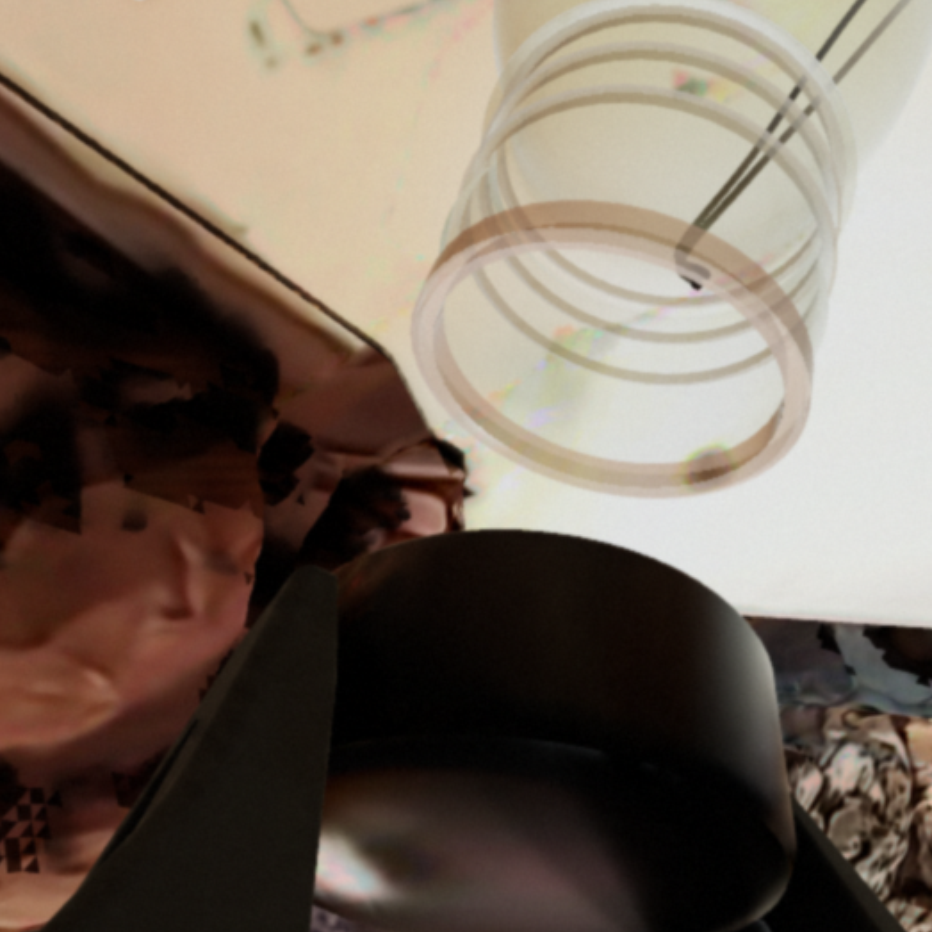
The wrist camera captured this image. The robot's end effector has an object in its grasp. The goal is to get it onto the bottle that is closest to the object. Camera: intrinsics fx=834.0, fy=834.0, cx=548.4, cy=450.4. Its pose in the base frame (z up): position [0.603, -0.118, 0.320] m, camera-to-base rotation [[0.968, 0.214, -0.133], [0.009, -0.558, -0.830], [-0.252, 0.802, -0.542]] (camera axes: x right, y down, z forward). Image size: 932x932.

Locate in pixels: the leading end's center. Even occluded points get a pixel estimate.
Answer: (528, 684)
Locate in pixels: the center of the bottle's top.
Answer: (600, 391)
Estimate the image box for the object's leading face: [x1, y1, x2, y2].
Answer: [290, 525, 772, 792]
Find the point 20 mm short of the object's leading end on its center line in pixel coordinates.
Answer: (508, 870)
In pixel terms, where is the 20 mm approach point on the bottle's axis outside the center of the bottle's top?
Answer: (557, 540)
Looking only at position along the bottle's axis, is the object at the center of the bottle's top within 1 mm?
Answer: No
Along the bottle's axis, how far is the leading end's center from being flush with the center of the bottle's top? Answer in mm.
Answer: 30 mm
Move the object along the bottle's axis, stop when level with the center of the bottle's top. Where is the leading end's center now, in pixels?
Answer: (587, 469)
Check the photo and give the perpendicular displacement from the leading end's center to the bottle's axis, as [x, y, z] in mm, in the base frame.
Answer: [0.6, 17.0, 0.0]
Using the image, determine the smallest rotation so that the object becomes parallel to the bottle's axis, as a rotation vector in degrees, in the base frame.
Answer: [13, -10, 0]
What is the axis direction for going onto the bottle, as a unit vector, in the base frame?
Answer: [0.00, 0.00, -1.00]
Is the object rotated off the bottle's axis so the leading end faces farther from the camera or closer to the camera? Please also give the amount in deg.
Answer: Farther, 13.9°
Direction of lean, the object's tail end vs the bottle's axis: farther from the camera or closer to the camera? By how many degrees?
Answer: Closer, 13.9°
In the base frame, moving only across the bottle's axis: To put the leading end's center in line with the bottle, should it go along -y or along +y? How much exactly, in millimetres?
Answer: +y, 17 mm
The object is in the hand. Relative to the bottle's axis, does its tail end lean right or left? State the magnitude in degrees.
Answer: Right, 8.5°
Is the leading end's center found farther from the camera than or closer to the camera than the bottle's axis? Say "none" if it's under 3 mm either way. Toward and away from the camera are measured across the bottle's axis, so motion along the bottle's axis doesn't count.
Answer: Farther
